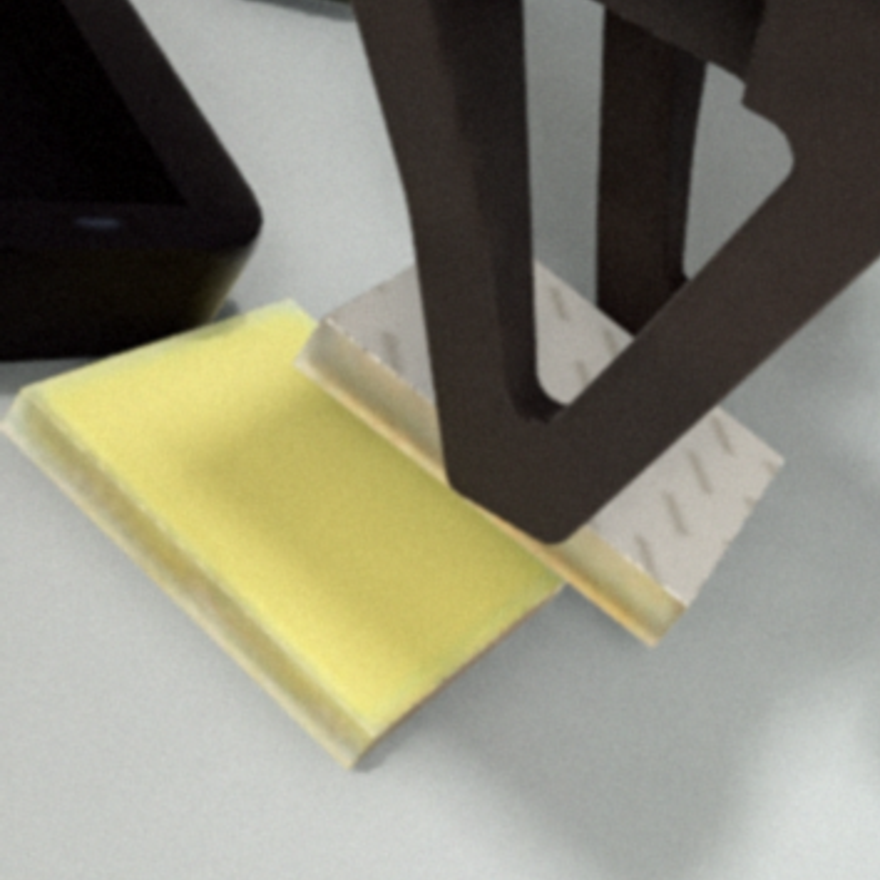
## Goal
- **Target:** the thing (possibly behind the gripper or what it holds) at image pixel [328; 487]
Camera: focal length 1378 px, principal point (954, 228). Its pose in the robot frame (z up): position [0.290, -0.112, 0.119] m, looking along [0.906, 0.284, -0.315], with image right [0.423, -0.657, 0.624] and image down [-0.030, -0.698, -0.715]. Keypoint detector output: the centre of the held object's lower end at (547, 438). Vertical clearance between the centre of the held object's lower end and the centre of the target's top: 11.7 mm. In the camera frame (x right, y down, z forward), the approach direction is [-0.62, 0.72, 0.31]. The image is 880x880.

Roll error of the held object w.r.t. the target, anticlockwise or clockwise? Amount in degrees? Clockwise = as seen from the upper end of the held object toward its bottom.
7 degrees anticlockwise
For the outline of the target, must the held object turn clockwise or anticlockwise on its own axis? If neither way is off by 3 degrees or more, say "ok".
clockwise
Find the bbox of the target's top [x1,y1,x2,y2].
[24, 299, 573, 731]
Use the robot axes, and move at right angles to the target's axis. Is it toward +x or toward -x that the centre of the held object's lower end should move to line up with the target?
-x
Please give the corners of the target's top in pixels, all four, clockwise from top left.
(24, 390), (293, 299), (573, 566), (372, 731)
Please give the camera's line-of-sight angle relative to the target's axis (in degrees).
49
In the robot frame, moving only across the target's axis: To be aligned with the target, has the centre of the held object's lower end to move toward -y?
no
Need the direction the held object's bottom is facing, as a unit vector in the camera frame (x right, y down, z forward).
[-0.61, 0.72, 0.33]
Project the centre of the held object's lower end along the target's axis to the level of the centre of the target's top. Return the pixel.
(496, 501)
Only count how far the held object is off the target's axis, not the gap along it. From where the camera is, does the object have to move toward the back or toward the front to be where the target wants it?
front
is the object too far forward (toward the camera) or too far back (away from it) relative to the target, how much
too far back, 14.1 mm
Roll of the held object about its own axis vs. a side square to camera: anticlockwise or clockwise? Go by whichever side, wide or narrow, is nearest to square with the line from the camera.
clockwise
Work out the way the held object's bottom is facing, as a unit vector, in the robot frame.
[0.02, -0.01, -1.00]
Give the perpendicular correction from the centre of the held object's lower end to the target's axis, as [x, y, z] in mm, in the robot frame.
[-20.2, 7.6, 0.0]
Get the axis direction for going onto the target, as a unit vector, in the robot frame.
[0.00, 0.00, -1.00]
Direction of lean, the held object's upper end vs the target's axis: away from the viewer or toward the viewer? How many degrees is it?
1 degree toward
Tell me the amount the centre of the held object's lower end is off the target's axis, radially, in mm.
21.6
